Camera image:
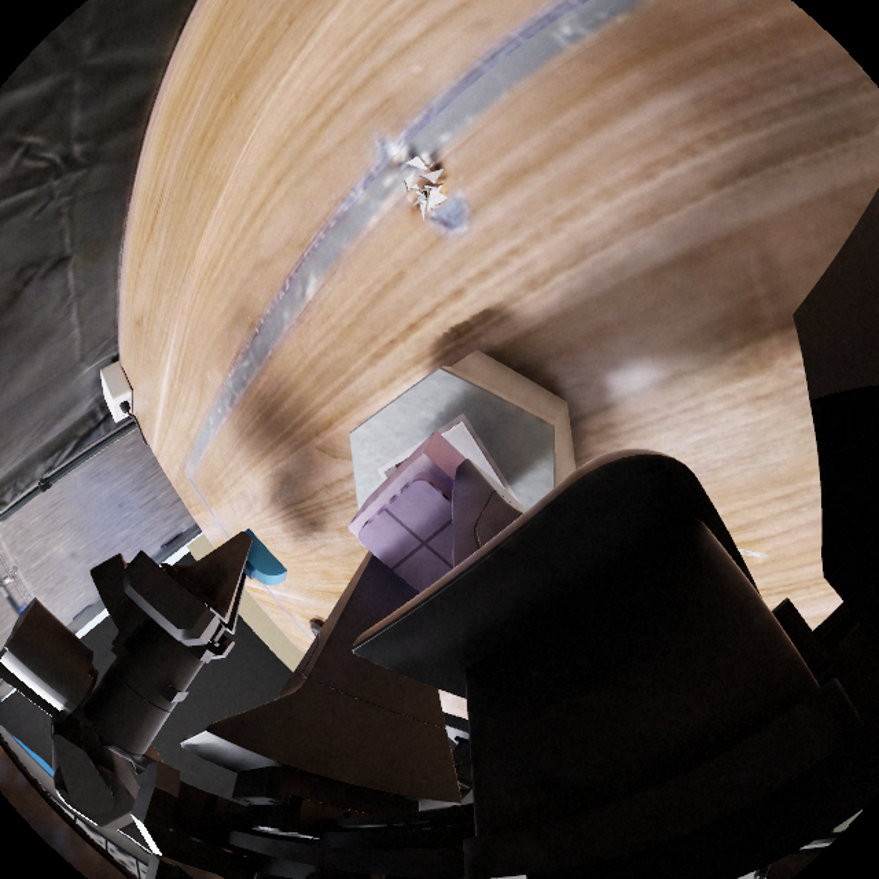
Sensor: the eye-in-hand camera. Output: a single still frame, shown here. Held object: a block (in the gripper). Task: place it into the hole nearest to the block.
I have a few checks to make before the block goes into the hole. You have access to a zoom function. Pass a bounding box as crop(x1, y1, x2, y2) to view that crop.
crop(350, 370, 590, 610)
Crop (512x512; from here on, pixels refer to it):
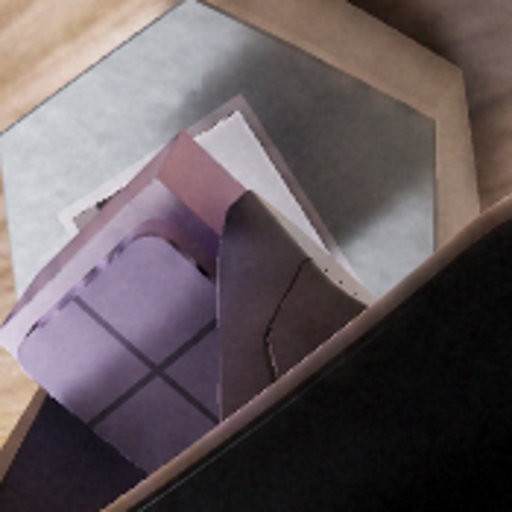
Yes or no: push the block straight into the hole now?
No. Tilt the block's rear end 8 degrees left and 8 degrees up in the image, pivoting on its leading end. Twist it 11 degrees clockwise, as seen from its rear end. Move the block 1.2 mm left and 1.4 mm down in the image. Then push it straight in.
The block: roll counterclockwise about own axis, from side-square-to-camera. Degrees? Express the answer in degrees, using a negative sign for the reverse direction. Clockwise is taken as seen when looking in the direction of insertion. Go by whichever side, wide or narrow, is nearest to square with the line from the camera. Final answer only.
-27
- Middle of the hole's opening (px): [208, 257]
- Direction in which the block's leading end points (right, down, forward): [0.14, -0.30, 0.94]
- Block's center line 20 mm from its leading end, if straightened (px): [139, 331]
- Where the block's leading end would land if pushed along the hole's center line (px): [215, 250]
